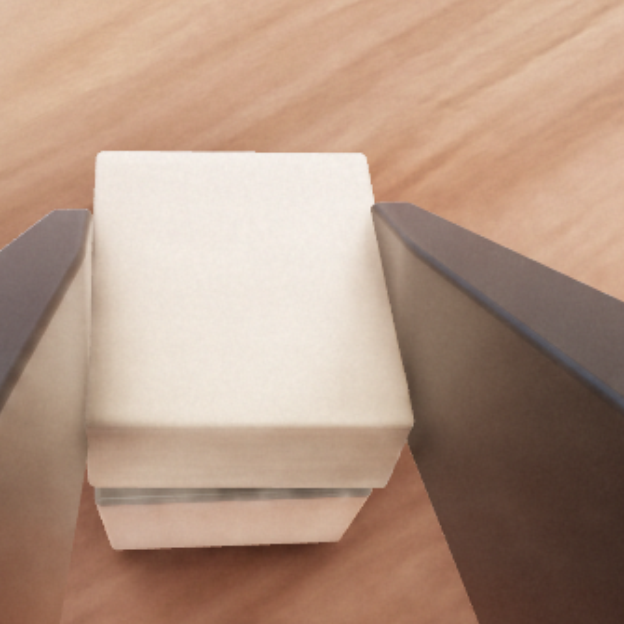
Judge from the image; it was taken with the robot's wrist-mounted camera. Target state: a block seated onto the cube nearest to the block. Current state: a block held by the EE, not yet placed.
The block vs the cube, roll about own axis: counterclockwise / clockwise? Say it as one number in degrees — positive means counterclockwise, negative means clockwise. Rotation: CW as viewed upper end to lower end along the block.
-1.1
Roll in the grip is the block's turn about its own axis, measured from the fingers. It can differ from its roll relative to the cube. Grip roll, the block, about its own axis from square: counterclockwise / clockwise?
clockwise
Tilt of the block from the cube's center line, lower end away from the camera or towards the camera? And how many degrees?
towards, 8.6 degrees
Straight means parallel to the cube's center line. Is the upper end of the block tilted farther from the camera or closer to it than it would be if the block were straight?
farther
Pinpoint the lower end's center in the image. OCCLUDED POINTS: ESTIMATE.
(230, 346)
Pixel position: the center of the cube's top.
(224, 352)
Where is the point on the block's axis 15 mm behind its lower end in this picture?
(238, 275)
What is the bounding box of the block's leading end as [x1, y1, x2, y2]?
[87, 225, 388, 491]
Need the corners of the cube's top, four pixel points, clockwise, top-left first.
(97, 226), (337, 222), (375, 500), (92, 505)
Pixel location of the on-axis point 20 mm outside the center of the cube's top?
(234, 289)
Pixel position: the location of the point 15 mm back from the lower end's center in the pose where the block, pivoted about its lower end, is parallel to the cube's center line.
(237, 298)
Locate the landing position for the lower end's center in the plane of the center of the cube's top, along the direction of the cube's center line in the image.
(228, 357)
